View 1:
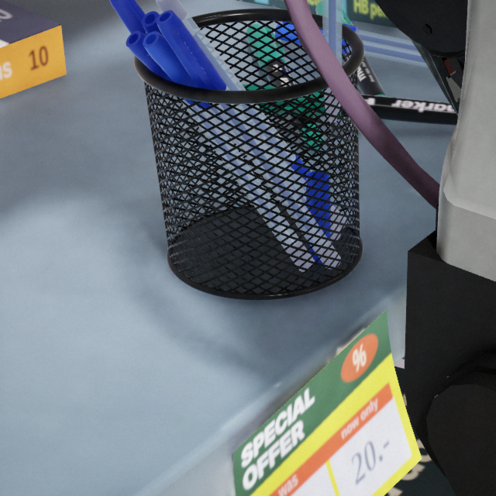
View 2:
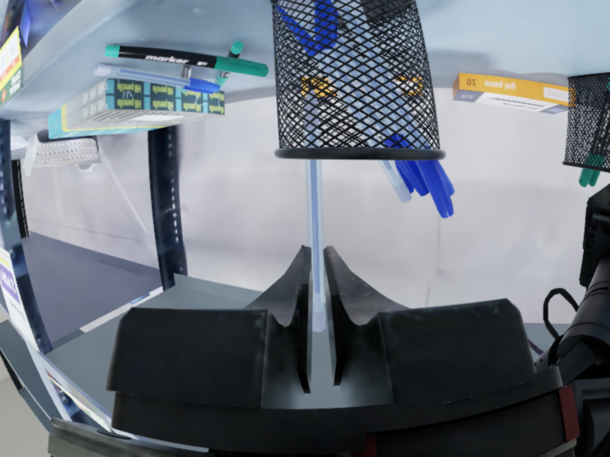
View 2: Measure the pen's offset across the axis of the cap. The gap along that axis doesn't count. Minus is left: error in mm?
-7.6 mm
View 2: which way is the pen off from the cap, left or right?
left
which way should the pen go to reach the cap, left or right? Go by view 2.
right
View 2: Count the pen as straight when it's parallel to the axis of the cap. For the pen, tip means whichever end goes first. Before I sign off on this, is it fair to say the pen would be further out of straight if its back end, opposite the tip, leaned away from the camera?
No
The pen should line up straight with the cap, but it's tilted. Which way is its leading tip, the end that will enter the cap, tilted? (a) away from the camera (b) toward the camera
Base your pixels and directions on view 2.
a
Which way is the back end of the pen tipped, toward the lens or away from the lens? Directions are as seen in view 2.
Toward the lens
